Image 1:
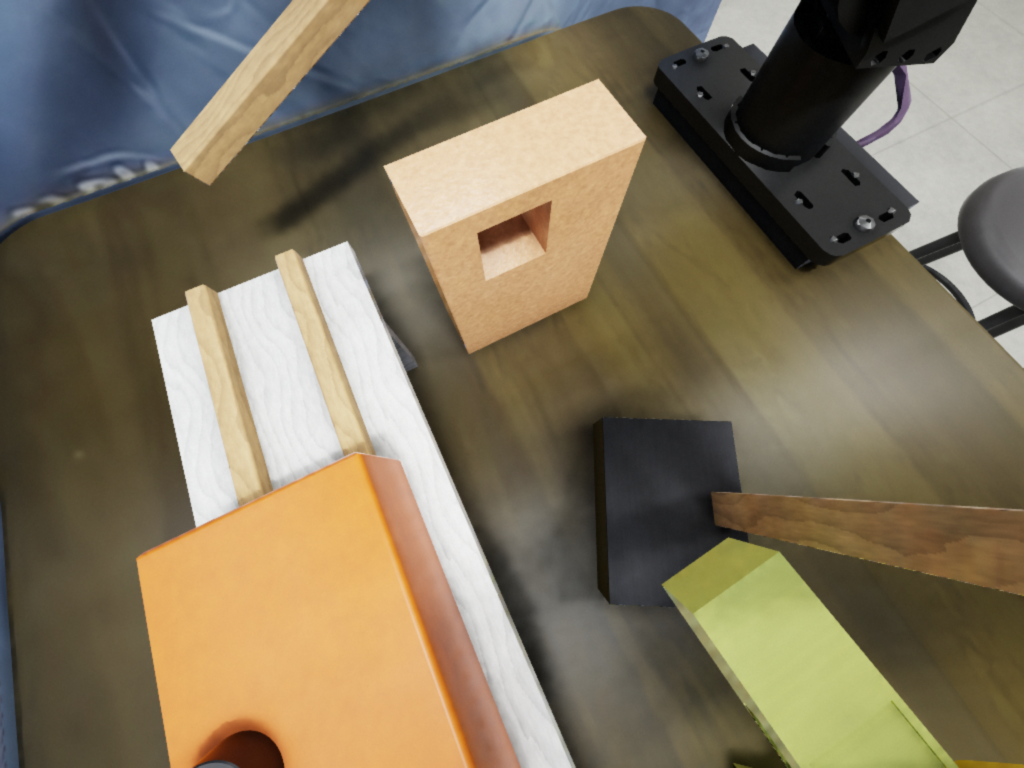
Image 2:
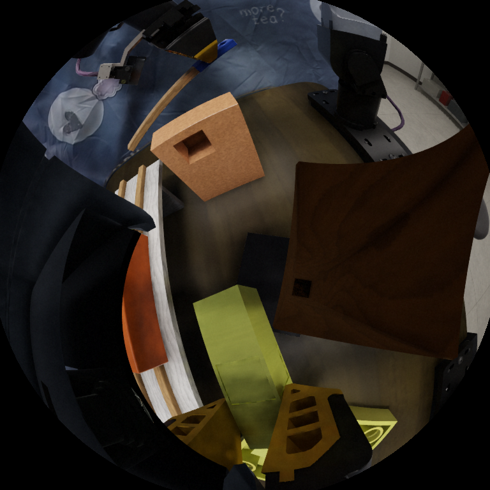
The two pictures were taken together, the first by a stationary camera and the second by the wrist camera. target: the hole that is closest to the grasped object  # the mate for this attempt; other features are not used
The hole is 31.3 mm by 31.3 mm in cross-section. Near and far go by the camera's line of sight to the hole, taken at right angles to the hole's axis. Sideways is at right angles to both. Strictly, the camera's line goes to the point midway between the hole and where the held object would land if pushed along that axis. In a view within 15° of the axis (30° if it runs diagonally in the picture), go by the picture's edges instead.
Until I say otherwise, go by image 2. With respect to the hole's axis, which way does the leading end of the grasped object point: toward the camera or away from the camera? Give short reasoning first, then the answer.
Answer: Leading end at (226, 295)
50 mm back along its center line: (254, 373)
If it were straight, that would be at (249, 372)
The difference has a component of 3.3 px toward the camera
At about 0.58 px/mm, that's 3.3 / 0.58 = 5.7 mm
Its back end leans asin(5.7 / 50) = 7° that way, so its leading end points away from the camera
Answer: Away

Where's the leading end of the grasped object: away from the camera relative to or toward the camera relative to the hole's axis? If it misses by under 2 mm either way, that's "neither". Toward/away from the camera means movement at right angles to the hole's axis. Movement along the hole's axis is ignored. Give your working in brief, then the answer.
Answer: Image 2: leading end at (226, 295), hole at (195, 148)
Image 1: leading end at (713, 570), hole at (515, 244)
Let g be the gap along the axis, d the offset away from image 2's camera, and s the offset to the right in image 2
s ≈ 0.1 mm
In image 2 it looks 81.3 mm out along the axis: 0.59 g + 0.81 d = 81.3
In image 1 it looks 114.2 mm out along the axis: 0.83 g + 0.42 d + 0.36 s = 114.2
Solving: g = 137.4 mm, d = 0.3 mm
Answer: neither

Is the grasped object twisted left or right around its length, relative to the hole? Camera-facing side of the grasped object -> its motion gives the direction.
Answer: Left

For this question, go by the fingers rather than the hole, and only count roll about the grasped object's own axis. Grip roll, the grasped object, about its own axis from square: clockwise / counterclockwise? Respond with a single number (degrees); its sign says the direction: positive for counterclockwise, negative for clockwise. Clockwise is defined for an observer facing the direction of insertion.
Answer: 6

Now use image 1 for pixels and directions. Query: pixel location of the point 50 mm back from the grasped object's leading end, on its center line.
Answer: (847, 749)

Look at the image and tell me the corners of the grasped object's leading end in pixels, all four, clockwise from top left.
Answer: (661, 584), (728, 537), (779, 551), (692, 613)

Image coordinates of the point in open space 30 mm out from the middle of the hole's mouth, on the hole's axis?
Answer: (550, 301)

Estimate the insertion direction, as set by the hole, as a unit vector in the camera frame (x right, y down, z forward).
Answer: [-0.45, -0.86, 0.25]

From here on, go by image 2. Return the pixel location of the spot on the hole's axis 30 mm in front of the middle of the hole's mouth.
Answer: (198, 167)

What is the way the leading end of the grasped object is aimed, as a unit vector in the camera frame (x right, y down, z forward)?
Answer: [-0.33, -0.84, 0.42]

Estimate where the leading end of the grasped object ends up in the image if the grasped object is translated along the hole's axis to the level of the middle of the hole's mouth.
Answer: (195, 148)

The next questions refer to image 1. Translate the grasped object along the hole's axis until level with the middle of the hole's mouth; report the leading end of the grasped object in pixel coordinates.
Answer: (515, 244)

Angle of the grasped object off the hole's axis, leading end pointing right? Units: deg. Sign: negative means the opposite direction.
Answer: -7

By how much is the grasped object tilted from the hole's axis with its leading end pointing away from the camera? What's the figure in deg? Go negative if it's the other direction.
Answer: 3

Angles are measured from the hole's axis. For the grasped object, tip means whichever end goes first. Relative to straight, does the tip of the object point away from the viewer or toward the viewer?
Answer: away
